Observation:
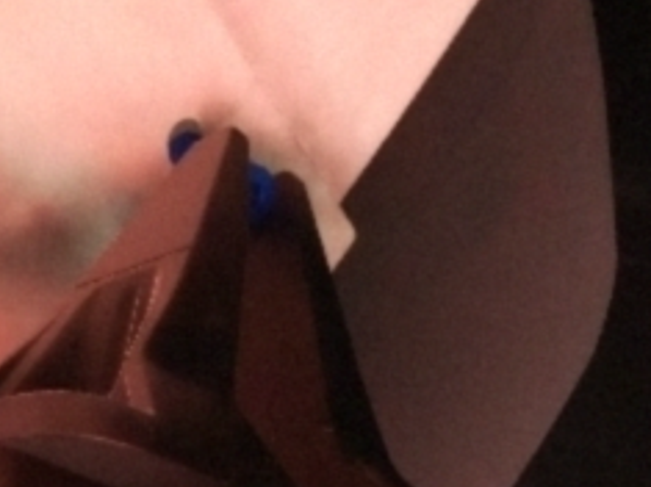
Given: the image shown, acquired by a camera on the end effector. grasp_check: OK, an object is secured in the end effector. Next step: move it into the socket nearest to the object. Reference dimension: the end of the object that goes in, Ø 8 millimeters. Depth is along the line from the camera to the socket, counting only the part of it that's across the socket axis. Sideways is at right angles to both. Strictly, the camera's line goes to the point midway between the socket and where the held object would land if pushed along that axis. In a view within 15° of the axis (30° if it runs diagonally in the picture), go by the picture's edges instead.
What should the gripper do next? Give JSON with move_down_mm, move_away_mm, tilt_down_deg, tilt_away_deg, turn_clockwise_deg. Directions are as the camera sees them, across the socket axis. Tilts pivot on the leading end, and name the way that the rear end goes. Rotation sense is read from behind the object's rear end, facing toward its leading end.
{"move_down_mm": -1.9, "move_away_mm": 0.2, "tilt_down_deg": -6, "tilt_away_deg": 16, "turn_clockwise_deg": 0}
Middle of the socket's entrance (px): (185, 138)
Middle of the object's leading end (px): (185, 149)
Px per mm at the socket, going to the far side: 3.4
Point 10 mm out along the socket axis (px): (216, 153)
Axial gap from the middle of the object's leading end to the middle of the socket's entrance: 1.8 mm
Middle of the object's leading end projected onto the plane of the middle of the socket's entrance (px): (180, 146)
